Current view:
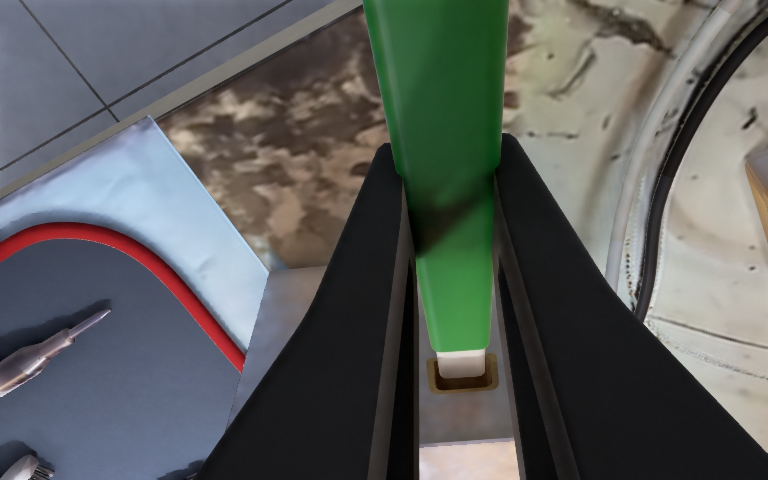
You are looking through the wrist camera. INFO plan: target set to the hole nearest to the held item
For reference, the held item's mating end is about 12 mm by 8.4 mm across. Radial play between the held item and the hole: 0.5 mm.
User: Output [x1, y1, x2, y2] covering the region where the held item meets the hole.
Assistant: [330, 200, 590, 460]
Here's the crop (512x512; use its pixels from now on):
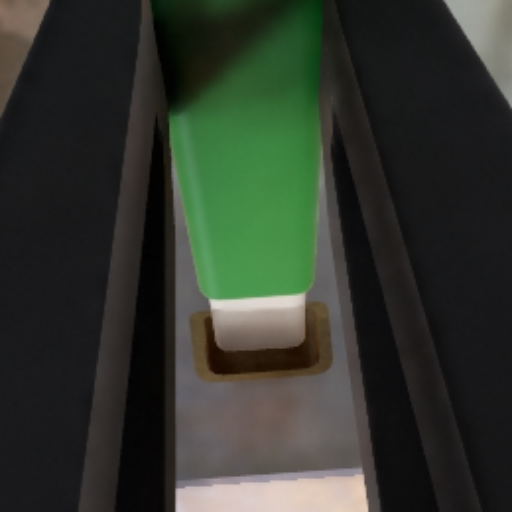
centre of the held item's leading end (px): [258, 322]
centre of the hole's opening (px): [261, 341]
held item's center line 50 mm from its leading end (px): [242, 101]
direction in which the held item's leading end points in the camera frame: [0.12, 0.50, 0.86]
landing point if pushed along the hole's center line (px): [260, 341]
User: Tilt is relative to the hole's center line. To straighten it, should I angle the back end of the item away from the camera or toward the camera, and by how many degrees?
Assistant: Away from the camera, 27 degrees
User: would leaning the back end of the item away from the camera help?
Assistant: yes
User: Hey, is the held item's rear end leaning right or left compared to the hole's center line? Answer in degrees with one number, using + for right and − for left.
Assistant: 0
